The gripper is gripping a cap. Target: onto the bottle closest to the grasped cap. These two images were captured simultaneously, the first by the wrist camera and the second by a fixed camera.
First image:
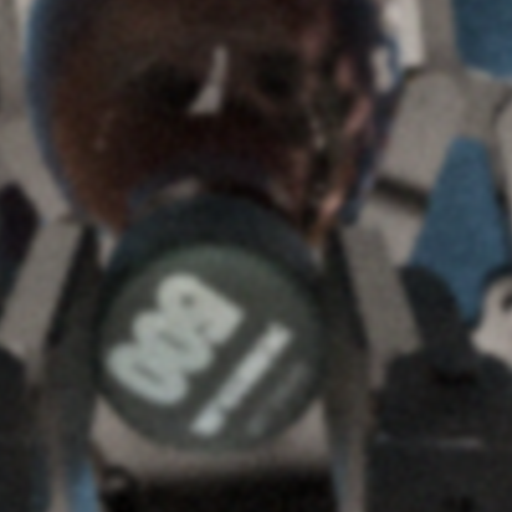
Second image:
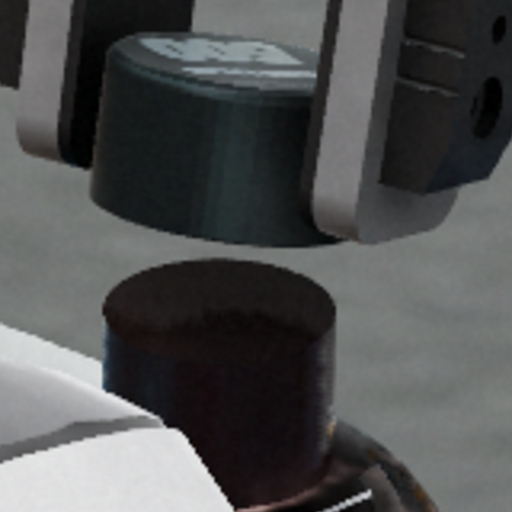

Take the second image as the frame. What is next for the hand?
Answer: Tilt the cap's back end 6.9° left and 12.2° towards the camera, pivoting on its leading end. Move the cap 0.5 mm towards the camera. Then slide it straight on.

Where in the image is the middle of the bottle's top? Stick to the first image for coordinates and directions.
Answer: (211, 254)

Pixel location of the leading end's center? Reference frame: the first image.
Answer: (211, 300)

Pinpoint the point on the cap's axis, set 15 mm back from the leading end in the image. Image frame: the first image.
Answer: (209, 353)

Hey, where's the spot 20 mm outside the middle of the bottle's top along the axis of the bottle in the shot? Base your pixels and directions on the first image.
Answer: (210, 351)

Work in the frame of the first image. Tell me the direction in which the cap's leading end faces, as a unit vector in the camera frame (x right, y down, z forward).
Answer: [0.02, -0.23, 0.97]

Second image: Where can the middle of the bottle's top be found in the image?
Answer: (219, 309)

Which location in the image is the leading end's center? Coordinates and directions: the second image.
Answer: (224, 212)

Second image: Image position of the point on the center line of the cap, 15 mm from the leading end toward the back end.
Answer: (243, 68)

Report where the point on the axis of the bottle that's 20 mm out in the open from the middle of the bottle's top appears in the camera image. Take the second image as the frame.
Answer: (221, 130)

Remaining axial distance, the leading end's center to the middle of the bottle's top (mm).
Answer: 10.7 mm

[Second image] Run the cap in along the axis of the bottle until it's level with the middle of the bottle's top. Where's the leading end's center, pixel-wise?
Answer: (222, 307)

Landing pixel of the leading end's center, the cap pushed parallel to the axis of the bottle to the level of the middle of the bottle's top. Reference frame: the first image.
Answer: (211, 250)
